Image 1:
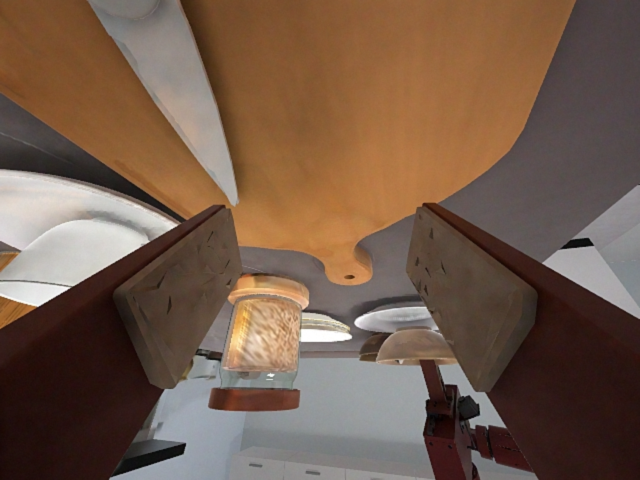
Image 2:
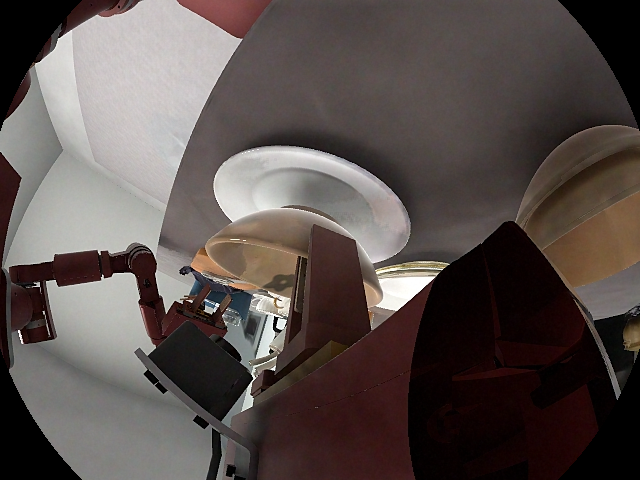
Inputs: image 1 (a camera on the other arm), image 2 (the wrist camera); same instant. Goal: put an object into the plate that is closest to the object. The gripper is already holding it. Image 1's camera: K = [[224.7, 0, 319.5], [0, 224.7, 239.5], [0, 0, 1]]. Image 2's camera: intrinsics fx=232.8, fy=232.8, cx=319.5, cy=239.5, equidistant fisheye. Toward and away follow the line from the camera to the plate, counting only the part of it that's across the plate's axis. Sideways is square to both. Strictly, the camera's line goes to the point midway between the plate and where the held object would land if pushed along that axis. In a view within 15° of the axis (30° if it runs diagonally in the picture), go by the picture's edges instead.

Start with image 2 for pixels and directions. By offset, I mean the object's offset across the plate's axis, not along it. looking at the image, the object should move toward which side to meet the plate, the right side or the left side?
the left side

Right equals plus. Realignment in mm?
-1.6 mm

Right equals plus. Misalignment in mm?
1.6 mm

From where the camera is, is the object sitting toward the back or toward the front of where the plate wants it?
front

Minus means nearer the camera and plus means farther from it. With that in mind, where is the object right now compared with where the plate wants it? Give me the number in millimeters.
-14.9 mm

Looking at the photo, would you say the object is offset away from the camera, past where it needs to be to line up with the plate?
No
